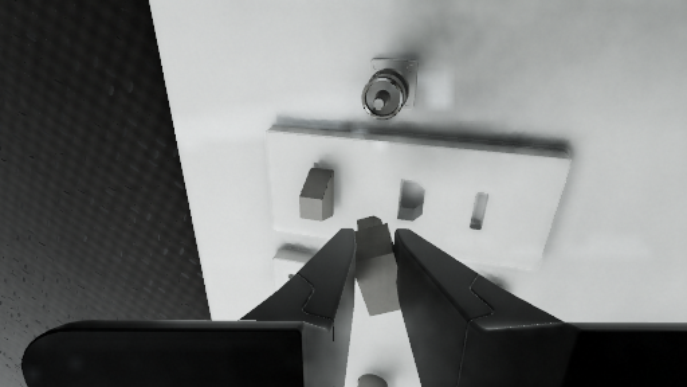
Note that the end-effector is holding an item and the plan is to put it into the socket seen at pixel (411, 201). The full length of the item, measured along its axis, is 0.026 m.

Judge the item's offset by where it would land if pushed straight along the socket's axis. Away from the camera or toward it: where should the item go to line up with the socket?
Toward it
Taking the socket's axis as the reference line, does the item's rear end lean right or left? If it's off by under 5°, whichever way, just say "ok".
Right
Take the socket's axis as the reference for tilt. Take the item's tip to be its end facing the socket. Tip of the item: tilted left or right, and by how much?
Left by 14°
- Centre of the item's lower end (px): (374, 236)
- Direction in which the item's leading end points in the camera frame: [0.00, -0.45, 0.89]
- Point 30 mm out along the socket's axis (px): (404, 241)
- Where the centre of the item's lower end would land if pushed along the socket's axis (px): (385, 200)
